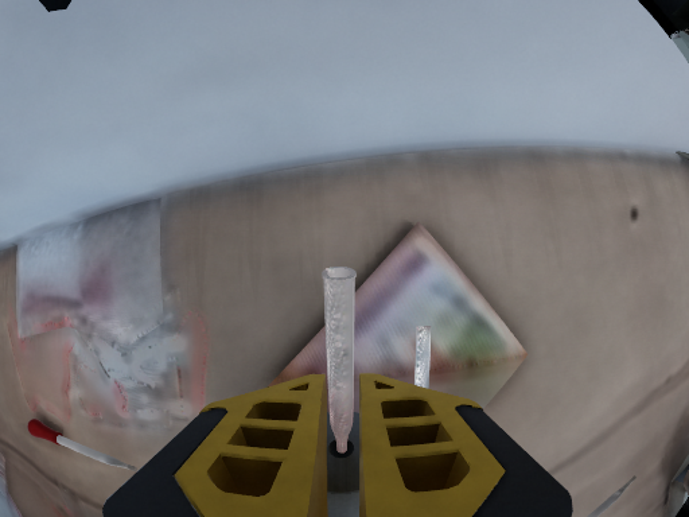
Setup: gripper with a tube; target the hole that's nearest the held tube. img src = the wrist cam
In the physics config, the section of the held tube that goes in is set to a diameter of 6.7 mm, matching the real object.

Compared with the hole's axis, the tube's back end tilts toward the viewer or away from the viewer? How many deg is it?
0 degrees

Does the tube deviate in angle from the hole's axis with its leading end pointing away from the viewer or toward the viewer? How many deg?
0 degrees

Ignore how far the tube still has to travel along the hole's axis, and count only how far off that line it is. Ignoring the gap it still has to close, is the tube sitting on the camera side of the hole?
Yes

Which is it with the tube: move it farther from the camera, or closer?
Move it farther from the camera, 2 mm.

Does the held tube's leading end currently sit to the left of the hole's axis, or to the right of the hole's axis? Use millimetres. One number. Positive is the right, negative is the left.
0

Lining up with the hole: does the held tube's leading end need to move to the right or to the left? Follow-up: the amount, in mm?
0 mm
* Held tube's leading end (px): (341, 448)
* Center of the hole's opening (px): (341, 448)
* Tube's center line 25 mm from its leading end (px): (341, 397)
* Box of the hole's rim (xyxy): [328, 438, 354, 458]
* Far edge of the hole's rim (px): (341, 438)
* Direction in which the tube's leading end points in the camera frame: [0.00, 0.94, 0.35]
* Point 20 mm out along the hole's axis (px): (340, 409)
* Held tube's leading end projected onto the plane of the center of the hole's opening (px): (341, 453)
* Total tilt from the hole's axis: 0 degrees
